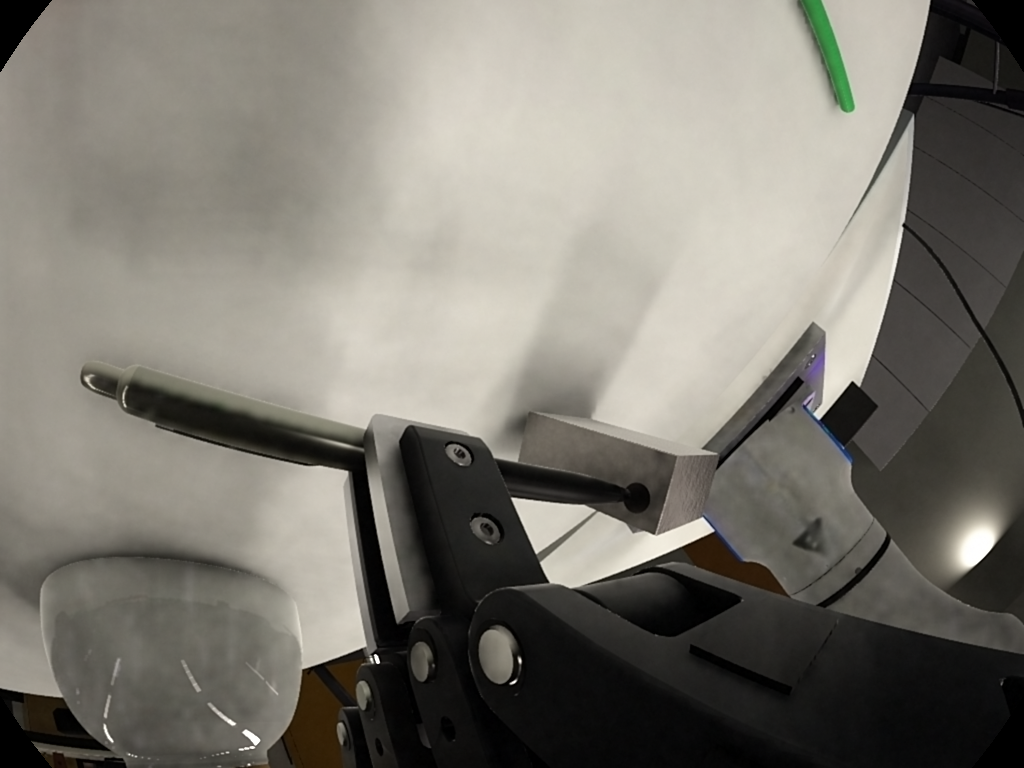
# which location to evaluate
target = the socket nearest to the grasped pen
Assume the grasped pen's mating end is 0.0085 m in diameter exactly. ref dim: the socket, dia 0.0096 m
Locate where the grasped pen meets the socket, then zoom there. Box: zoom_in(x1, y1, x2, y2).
zoom_in(560, 440, 690, 570)
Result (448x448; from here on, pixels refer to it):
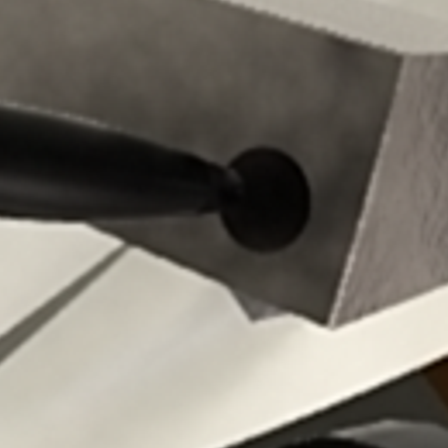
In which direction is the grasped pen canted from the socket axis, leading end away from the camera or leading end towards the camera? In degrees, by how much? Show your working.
Leading end at (229, 190)
20 mm back along its center line: (70, 170)
If it were straight, that would be at (96, 210)
The difference has a component of 23.9 px away from the camera
At about 10.5 px/mm, that's 23.9 / 10.5 = 2.3 mm
Its tail end leans asin(2.3 / 20) = 7° that way, so its leading end points towards the camera
=> towards, 7°
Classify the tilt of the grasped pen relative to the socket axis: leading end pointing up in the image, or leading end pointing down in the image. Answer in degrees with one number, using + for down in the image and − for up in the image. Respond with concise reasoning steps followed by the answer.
Leading end at (229, 190)
20 mm back along its center line: (70, 170)
If it were straight, that would be at (96, 210)
The difference has a component of 44.0 px up in the image
At about 12.88 px/mm, that's 44.0 / 12.88 = 3.4 mm
Its tail end leans asin(3.4 / 20) = 10° that way, so its leading end points down in the image
=> 10
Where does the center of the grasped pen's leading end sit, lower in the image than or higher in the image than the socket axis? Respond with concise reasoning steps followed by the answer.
Leading end at (229, 190), socket at (263, 200)
Gap along the axis ≈ 2.6 mm
Pushed straight in, it lands at (243, 188)
Its miss has a component of 14.9 px up in the image
Scale that way ≈ 11.19 px/mm
Offset = 14.9 / 11.19 = 1.3 mm
=> higher
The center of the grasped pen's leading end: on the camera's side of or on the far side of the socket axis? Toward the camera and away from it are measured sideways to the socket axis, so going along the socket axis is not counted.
far side
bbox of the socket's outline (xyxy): [217, 146, 310, 253]
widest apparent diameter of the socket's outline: 108 px
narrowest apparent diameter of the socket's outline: 94 px
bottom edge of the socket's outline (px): (270, 253)
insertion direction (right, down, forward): [0.72, 0.14, 0.68]
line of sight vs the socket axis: 29°
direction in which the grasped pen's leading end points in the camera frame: [0.80, 0.26, 0.54]
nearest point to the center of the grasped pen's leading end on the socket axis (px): (249, 202)
